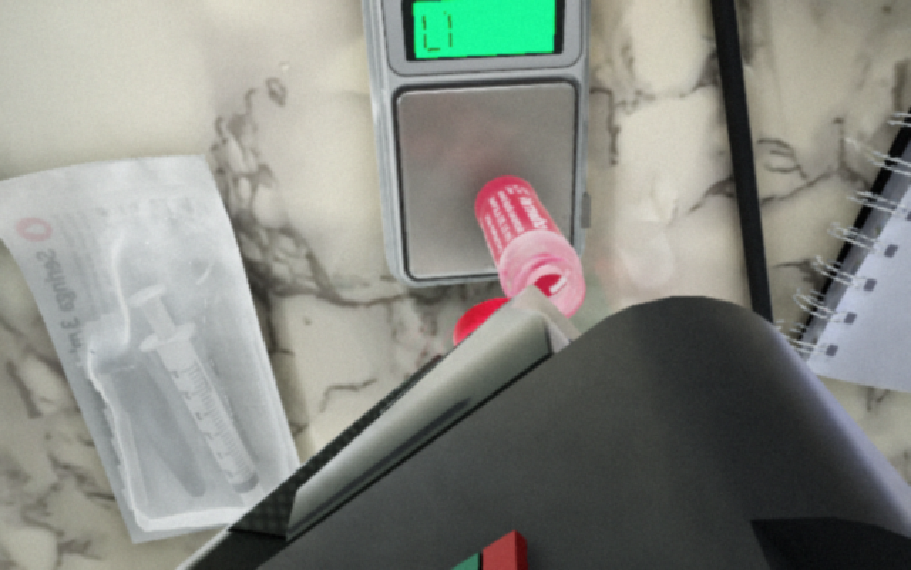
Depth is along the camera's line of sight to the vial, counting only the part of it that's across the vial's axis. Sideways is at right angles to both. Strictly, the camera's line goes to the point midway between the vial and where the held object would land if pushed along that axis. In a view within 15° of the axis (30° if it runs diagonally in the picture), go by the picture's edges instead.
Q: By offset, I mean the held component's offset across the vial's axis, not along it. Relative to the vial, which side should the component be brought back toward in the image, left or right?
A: Right
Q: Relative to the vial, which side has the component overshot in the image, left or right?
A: Left
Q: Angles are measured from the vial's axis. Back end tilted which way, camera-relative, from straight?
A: Away from the camera.
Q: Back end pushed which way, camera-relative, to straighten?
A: Toward the camera.
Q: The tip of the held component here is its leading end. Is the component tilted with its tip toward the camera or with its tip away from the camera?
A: It's tilted 13° with its tip toward the camera.
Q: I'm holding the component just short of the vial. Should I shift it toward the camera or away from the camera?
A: I should shift it away from the camera.
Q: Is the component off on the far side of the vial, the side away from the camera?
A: No
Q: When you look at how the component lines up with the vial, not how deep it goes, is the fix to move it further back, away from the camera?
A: Yes
